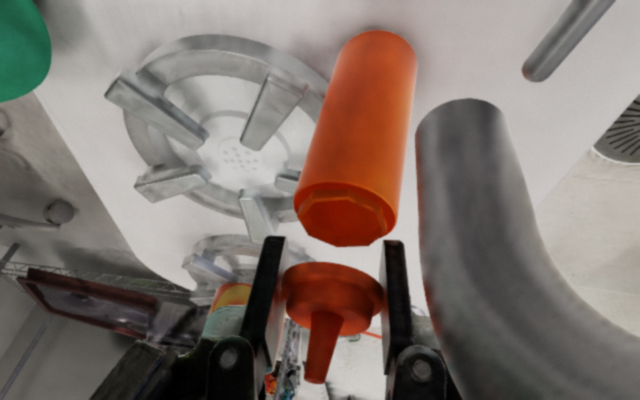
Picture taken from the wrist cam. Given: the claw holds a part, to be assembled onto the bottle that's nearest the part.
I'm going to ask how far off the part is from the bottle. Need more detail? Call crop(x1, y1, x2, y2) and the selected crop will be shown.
crop(140, 70, 470, 400)
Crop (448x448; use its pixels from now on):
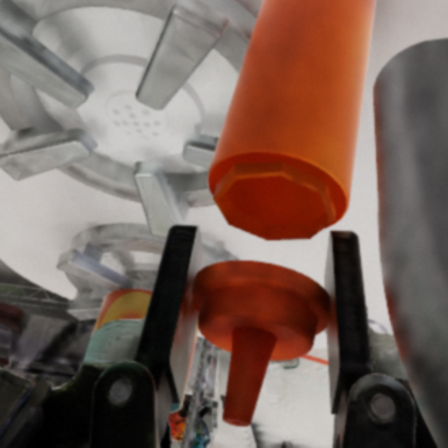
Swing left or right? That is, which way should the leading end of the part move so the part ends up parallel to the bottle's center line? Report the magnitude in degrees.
right, 1°
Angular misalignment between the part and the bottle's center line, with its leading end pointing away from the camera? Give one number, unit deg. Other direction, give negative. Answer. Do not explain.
1
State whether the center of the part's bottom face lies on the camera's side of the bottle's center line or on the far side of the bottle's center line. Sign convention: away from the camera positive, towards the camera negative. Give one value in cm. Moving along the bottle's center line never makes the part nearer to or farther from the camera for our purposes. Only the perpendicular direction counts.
1.8
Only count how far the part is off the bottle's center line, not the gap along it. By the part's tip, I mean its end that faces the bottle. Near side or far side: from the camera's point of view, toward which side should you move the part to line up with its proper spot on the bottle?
Near side
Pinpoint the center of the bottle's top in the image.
[273, 209]
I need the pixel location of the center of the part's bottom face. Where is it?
[261, 293]
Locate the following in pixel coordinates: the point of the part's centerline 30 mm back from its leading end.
[244, 419]
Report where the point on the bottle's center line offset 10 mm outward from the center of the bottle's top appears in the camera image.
[267, 245]
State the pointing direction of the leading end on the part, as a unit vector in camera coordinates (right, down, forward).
[0.15, -0.77, 0.62]
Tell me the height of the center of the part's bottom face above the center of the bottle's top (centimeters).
1.3 cm
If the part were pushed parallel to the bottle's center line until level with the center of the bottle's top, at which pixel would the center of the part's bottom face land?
[268, 247]
